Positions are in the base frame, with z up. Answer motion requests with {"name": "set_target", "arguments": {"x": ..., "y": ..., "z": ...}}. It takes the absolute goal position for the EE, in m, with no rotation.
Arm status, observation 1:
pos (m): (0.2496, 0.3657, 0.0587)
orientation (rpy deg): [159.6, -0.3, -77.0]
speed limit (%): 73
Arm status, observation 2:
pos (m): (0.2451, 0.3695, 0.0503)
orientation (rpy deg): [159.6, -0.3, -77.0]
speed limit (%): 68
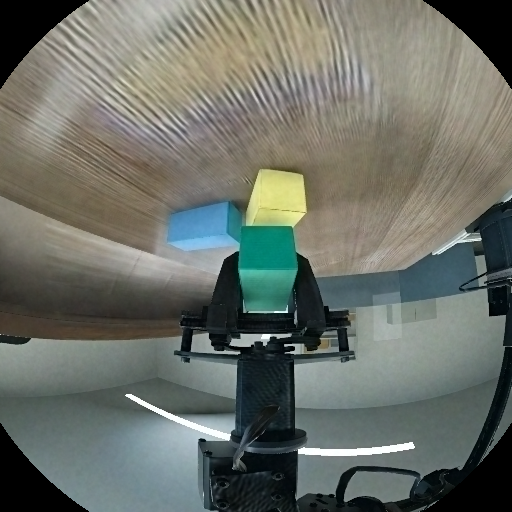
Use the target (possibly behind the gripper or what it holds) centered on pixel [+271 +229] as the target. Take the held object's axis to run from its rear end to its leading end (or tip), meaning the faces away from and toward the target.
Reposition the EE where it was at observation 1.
{"name": "set_target", "arguments": {"x": 0.2496, "y": 0.3657, "z": 0.0587}}
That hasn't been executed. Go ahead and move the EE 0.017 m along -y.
{"name": "set_target", "arguments": {"x": 0.2451, "y": 0.3525, "z": 0.0503}}
